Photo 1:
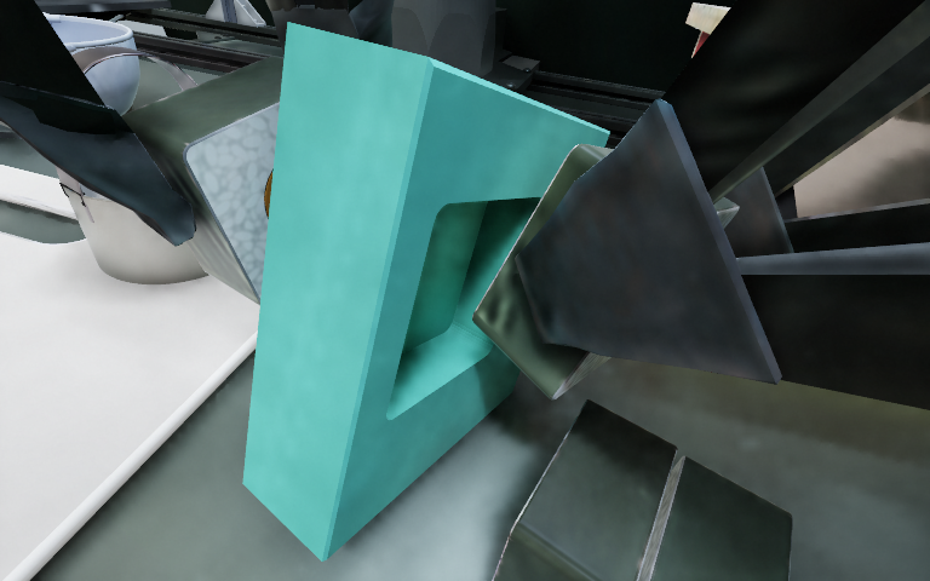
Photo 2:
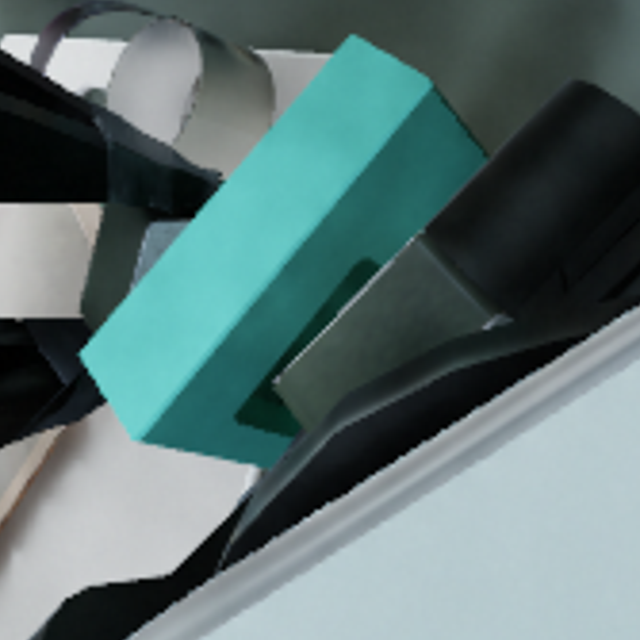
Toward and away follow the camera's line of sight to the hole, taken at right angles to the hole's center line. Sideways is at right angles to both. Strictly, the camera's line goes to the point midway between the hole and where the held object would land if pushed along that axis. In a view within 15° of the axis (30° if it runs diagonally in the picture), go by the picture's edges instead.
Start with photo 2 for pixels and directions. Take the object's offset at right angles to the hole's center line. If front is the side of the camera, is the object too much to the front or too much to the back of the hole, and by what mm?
Too much to the front, 17.3 mm.

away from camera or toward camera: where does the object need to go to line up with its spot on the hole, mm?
away from camera, 17.3 mm

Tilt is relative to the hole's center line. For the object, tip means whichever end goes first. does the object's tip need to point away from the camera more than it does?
yes

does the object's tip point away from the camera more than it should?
no

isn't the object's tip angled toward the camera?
yes

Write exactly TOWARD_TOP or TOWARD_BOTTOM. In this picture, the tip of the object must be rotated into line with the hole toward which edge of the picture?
TOWARD_BOTTOM

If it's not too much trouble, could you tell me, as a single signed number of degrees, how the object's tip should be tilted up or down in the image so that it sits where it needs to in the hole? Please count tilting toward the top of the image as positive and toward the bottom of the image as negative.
-5°

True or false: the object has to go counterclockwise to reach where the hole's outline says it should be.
False.

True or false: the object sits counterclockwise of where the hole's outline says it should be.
True.

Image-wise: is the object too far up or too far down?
Too far up

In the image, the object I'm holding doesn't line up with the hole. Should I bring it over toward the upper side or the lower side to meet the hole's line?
lower
